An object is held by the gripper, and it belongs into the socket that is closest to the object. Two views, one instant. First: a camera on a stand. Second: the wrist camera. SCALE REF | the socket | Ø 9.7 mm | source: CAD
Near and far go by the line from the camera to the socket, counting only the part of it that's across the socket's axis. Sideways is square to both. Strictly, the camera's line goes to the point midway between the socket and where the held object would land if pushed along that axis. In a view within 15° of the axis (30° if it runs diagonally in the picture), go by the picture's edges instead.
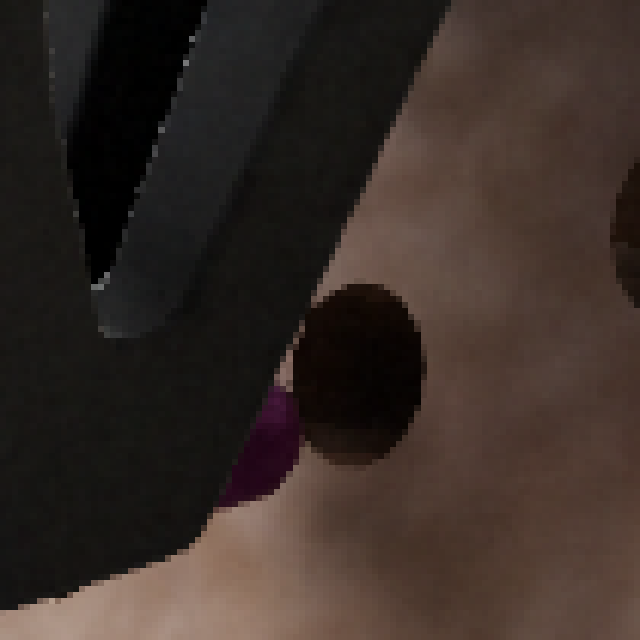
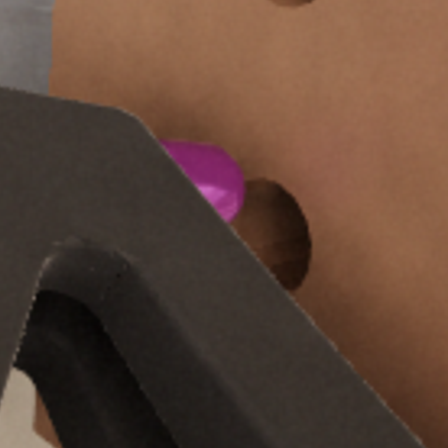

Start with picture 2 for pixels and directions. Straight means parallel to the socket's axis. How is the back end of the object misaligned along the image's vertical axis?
Tilted up

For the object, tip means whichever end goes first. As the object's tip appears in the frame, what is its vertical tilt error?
Tip tilted down

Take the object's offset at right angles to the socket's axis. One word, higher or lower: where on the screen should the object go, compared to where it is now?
lower

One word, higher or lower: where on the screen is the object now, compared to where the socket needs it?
higher

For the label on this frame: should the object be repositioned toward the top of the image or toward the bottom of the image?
Bottom

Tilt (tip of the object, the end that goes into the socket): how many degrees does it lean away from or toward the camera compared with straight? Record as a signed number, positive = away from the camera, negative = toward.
-7°

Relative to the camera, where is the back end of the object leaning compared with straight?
Away from the camera

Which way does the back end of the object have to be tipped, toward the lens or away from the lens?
Toward the lens
